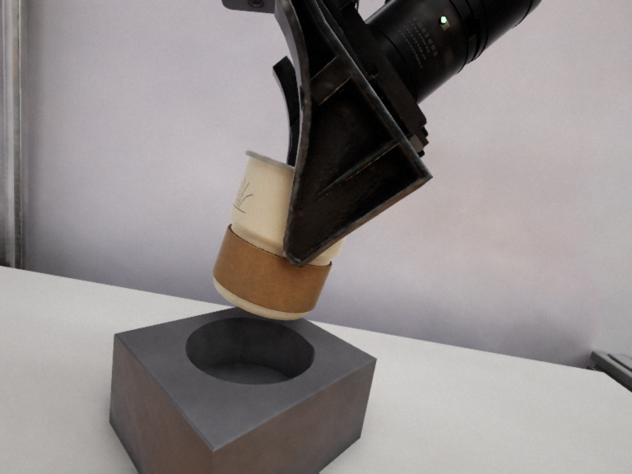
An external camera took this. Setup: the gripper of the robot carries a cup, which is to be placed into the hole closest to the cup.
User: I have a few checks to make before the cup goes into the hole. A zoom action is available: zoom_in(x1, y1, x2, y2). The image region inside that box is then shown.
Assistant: zoom_in(110, 170, 360, 420)
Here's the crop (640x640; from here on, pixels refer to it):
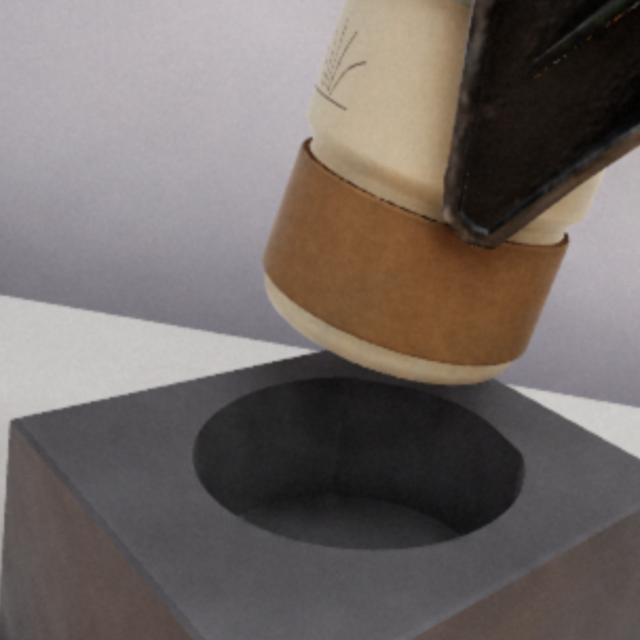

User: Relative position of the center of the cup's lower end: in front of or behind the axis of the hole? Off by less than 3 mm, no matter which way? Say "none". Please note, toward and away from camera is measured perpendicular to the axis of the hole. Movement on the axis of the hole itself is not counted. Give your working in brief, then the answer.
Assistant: Bottom at (387, 324), hole at (365, 448)
Gap along the axis ≈ 17.2 mm
Pushed straight in, it lands at (378, 387)
Its miss has a component of 61.7 px away from the viewer
Scale that way ≈ 1.99 px/mm
Offset = 61.7 / 1.99 = 31.0 mm
Answer: behind

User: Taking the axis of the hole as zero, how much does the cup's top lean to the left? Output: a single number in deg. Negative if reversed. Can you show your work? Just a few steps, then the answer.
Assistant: Bottom at (387, 324)
30 mm back along its center line: (428, 216)
If it were straight, that would be at (403, 210)
The difference has a component of 26.0 px to the right
At about 4.06 px/mm, that's 26.0 / 4.06 = 6.4 mm
Its top leans asin(6.4 / 30) = 12° that way, so its bottom points to the left
Answer: -12
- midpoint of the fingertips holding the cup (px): (428, 164)
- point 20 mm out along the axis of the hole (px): (377, 364)
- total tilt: 12°
